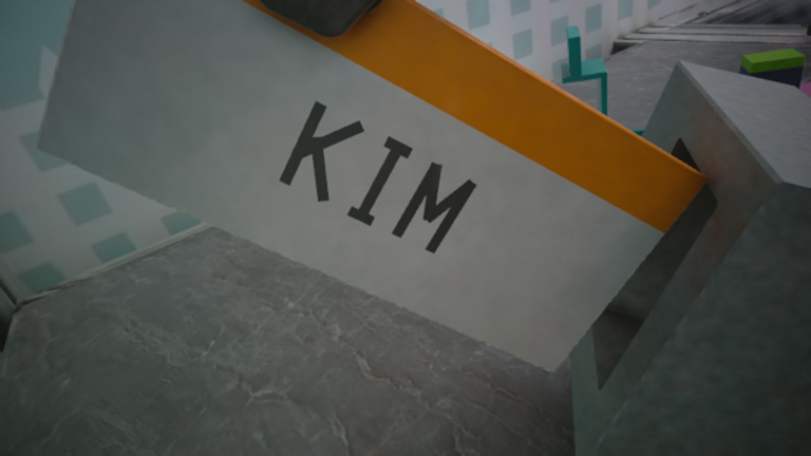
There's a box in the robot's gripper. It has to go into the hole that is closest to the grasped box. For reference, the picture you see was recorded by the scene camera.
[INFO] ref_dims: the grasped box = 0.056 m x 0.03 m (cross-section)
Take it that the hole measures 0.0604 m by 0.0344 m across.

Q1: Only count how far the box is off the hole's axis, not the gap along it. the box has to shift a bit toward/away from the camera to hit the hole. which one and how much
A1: away, 4 mm
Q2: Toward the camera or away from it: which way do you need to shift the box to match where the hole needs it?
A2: Away
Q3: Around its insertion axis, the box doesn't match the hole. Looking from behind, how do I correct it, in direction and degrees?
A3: Clockwise by 15°
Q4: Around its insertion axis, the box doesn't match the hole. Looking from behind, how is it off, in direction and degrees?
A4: Counter-clockwise by 15°
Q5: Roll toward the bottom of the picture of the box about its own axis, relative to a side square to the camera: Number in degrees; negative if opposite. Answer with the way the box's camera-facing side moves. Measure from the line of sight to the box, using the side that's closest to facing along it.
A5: 12
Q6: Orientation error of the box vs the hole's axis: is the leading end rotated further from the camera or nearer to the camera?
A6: further
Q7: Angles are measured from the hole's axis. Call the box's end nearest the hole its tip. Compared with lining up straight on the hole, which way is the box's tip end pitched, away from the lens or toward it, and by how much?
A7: Away from the lens, 19°
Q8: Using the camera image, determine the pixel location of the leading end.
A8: [598, 255]
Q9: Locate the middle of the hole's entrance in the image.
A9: [638, 268]
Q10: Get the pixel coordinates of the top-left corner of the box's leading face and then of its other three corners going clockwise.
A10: [639, 144], [712, 179], [554, 375], [521, 307]
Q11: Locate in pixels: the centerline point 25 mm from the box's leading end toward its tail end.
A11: [516, 213]
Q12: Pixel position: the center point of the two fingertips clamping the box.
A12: [311, 9]
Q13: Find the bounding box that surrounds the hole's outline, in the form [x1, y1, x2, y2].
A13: [589, 136, 719, 393]
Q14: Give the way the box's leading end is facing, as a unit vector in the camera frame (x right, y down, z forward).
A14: [0.88, 0.42, 0.23]
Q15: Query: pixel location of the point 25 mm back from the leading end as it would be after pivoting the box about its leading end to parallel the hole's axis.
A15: [501, 229]
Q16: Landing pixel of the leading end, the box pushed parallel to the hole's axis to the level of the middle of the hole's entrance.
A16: [645, 268]
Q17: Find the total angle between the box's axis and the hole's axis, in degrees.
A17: 22°
